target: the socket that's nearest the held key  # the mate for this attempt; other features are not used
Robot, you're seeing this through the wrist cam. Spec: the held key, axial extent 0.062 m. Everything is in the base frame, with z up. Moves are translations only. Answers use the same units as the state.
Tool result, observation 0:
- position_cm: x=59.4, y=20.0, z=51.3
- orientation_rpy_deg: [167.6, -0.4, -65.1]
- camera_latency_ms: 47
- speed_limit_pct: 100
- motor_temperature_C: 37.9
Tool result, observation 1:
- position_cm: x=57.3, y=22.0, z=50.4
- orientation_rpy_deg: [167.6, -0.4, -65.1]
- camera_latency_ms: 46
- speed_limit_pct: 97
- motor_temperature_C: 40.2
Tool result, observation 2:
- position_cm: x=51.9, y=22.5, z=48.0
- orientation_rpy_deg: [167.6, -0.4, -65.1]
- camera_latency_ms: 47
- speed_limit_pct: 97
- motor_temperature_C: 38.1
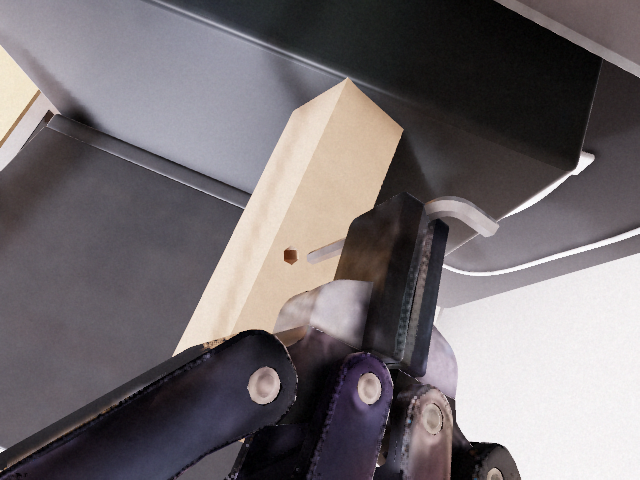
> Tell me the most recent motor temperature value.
38.1 C

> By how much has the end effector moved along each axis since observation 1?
x=-5.4, y=0.5, z=-2.4
